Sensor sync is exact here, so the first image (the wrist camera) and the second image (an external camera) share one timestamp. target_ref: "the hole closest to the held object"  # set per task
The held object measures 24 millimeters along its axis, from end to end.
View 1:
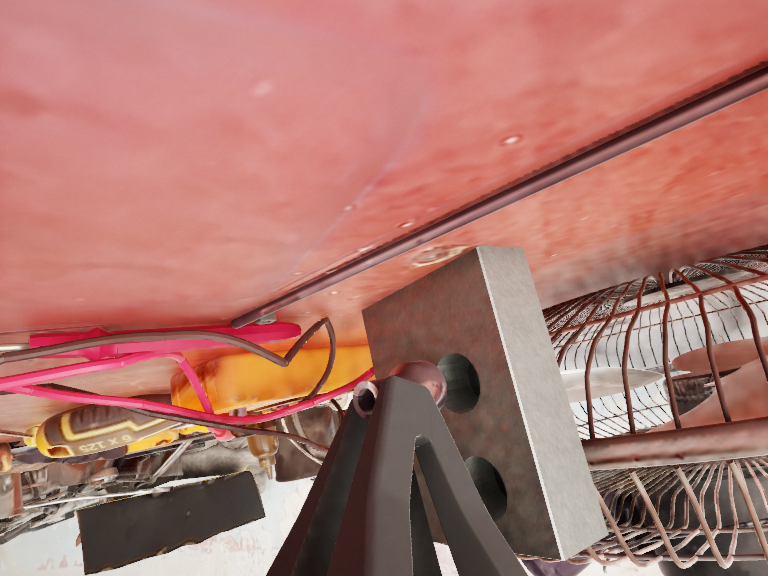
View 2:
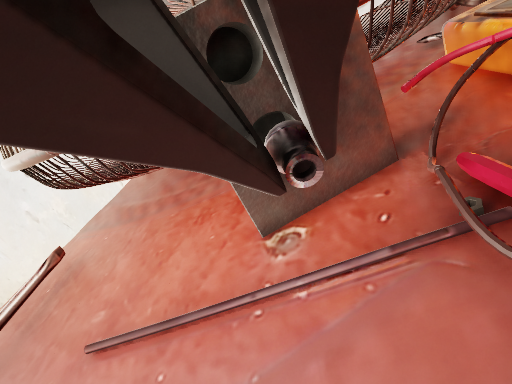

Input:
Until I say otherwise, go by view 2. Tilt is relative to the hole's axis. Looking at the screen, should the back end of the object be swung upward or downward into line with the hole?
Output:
upward
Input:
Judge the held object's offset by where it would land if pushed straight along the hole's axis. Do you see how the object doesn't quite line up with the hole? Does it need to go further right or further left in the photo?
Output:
It needs to go further left.
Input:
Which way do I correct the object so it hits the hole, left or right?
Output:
left
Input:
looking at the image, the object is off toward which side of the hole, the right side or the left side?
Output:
the right side
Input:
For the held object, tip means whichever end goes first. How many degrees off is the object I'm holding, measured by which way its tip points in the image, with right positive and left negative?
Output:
10°
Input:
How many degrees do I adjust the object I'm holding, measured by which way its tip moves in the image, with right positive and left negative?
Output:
-10°
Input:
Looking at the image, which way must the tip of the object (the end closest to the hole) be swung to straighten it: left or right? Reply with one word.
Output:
left
